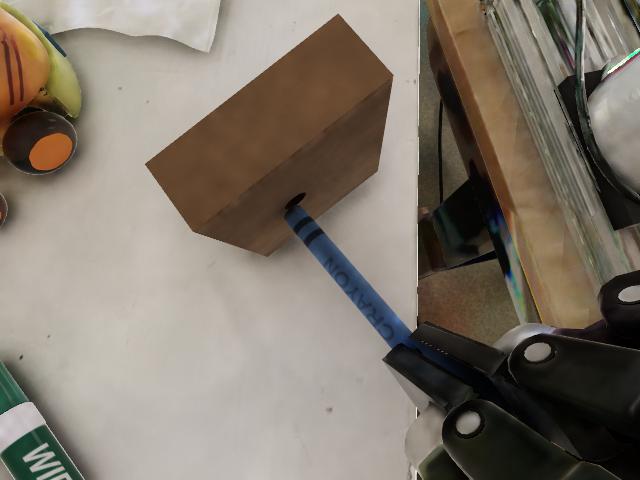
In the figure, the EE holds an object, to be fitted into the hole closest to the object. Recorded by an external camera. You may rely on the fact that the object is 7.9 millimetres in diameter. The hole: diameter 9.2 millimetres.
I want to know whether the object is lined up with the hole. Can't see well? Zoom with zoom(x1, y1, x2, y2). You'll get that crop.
zoom(270, 180, 390, 300)
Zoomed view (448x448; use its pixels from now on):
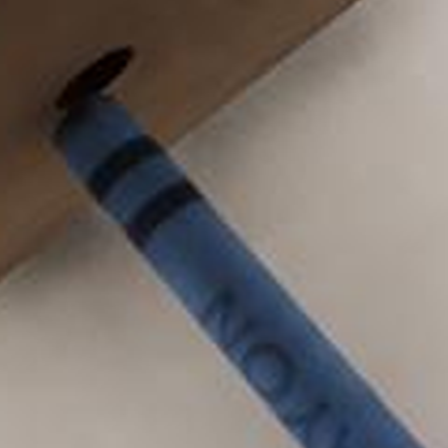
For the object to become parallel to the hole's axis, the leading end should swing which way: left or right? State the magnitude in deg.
right, 3°
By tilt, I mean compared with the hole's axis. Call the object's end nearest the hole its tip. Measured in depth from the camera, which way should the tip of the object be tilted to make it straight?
Toward the camera
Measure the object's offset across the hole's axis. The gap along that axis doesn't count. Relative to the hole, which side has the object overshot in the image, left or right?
Left
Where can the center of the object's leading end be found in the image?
(81, 119)
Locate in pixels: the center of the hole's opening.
(95, 78)
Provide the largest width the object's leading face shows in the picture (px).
79 px
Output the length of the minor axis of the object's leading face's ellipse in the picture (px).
34 px
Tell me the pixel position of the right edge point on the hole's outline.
(134, 48)
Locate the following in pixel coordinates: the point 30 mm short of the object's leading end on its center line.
(286, 360)
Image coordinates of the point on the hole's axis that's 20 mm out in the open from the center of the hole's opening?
(225, 246)
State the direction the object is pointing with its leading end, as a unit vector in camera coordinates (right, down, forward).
[-0.62, -0.72, 0.33]
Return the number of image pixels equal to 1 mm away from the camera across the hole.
3.0
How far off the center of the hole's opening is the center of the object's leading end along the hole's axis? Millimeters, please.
2.4 mm
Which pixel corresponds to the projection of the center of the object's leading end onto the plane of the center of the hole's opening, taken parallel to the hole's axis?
(66, 100)
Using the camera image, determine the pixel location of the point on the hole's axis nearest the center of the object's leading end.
(110, 98)
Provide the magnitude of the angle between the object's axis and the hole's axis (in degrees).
11°
